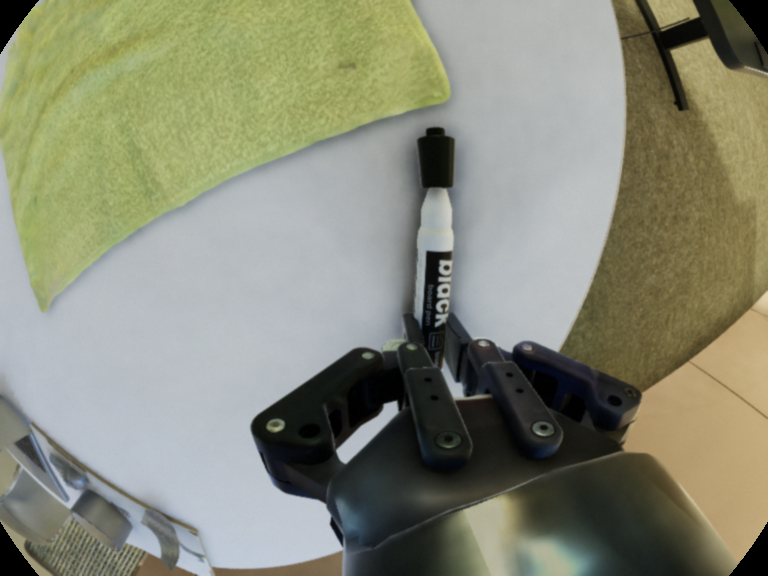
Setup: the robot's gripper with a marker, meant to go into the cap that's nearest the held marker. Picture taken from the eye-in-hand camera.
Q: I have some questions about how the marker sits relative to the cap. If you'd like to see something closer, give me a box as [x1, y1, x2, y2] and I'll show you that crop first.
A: [380, 180, 490, 290]
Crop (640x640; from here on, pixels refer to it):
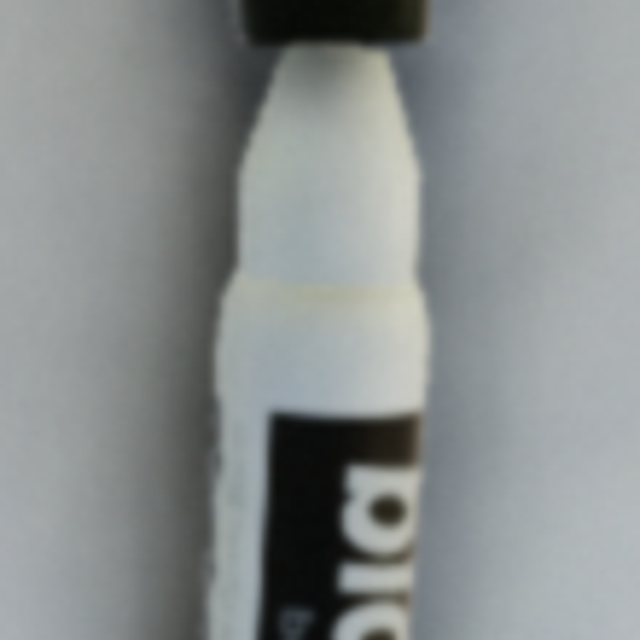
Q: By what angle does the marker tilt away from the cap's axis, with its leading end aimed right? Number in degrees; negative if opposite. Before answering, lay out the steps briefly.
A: Leading end at (335, 48)
30 mm back along its center line: (319, 414)
If it were straight, that would be at (340, 415)
The difference has a component of 21.8 px left
At about 12.1 px/mm, that's 21.8 / 12.1 = 1.8 mm
Its tail end leans asin(1.8 / 30) = 3° that way, so its leading end points right
Final answer: 3
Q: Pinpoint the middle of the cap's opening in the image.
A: (334, 38)
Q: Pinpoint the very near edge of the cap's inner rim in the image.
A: (333, 35)
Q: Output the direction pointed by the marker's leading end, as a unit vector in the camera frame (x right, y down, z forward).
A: [0.02, -0.95, -0.30]
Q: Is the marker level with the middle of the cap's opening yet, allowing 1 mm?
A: yes
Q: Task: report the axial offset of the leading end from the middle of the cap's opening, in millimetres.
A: 0.8 mm
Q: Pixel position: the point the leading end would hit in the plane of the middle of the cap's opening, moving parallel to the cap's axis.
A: (335, 38)
